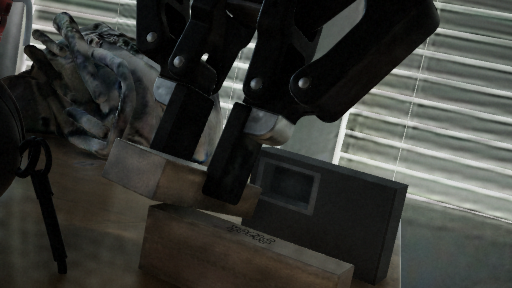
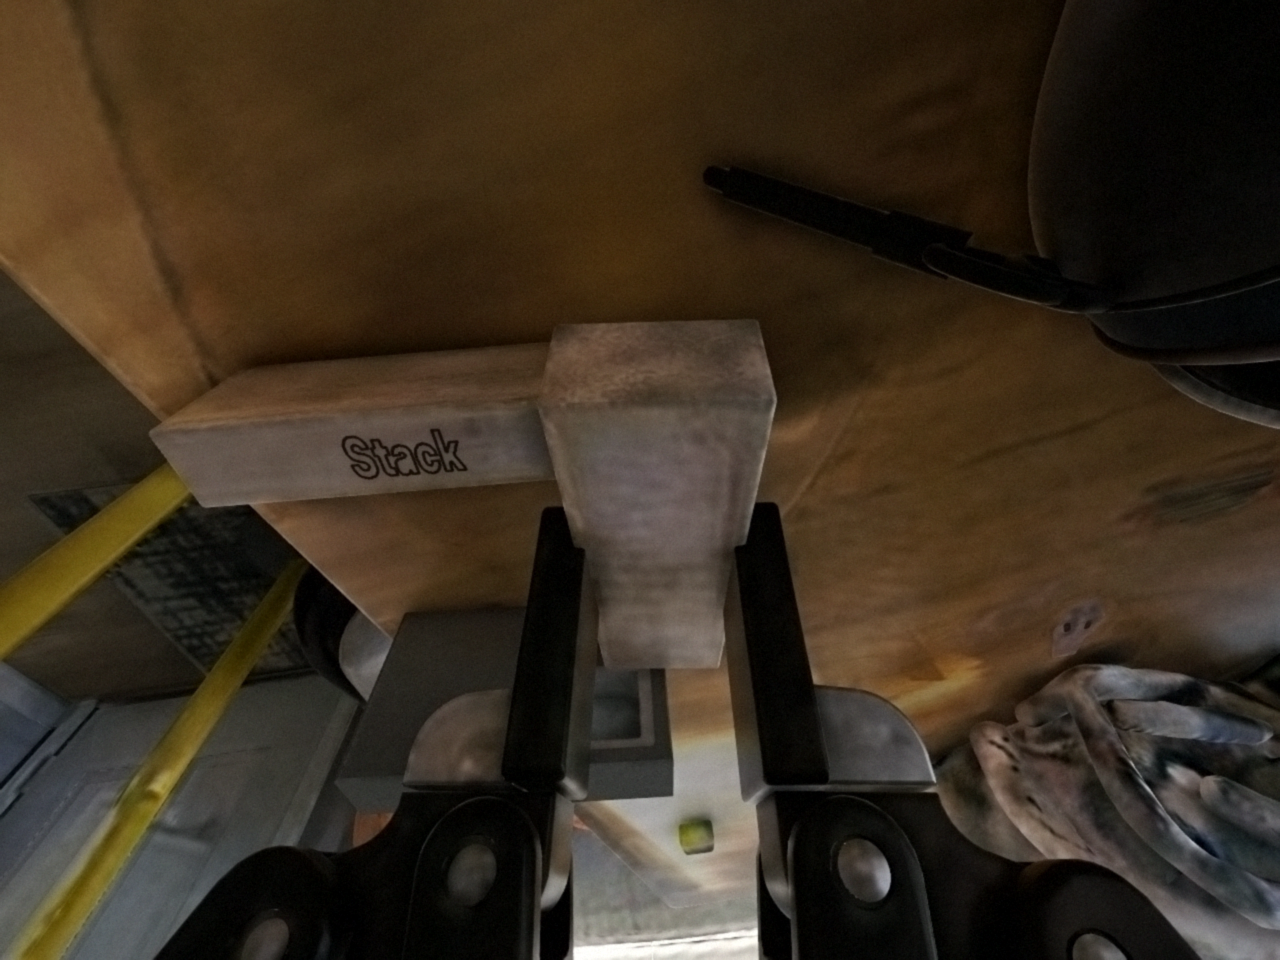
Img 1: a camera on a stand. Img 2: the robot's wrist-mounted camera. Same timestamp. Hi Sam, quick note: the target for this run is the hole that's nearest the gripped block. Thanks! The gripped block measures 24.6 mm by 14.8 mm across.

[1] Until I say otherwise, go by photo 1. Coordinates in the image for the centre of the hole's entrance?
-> (285, 185)

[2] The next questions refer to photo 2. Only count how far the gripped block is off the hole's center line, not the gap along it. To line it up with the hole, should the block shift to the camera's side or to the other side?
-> the camera's side

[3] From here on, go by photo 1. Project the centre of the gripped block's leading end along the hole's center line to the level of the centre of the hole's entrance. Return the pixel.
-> (248, 192)

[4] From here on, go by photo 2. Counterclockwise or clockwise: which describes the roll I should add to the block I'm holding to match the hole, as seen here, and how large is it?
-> Counterclockwise, 4°.

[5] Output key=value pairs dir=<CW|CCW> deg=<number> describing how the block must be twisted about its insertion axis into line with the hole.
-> dir=CCW deg=4

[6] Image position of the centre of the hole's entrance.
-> (582, 705)

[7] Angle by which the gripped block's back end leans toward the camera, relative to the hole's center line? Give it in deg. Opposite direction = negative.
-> 14

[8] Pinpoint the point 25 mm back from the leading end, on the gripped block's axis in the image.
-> (660, 581)

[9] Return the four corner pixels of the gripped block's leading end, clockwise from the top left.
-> (608, 605), (713, 605), (719, 669), (604, 669)

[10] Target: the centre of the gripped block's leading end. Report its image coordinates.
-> (661, 636)

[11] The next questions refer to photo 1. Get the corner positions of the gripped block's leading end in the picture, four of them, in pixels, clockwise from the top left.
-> (219, 170), (263, 188), (251, 219), (207, 200)

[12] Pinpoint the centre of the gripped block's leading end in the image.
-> (234, 194)

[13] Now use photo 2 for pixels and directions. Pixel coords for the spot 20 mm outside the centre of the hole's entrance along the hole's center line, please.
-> (571, 651)

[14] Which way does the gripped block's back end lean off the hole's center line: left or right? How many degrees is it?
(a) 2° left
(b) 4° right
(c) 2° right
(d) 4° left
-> a

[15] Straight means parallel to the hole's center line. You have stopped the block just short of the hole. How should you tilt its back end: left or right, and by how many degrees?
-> Right, 2°

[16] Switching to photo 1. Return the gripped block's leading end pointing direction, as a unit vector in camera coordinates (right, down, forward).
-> [0.43, 0.20, 0.88]

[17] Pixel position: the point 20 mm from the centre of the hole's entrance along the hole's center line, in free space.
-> (264, 189)

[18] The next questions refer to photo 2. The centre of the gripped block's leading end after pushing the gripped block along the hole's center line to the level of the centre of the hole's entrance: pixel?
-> (661, 667)

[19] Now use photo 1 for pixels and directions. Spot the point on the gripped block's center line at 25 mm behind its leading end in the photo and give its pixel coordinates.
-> (207, 187)
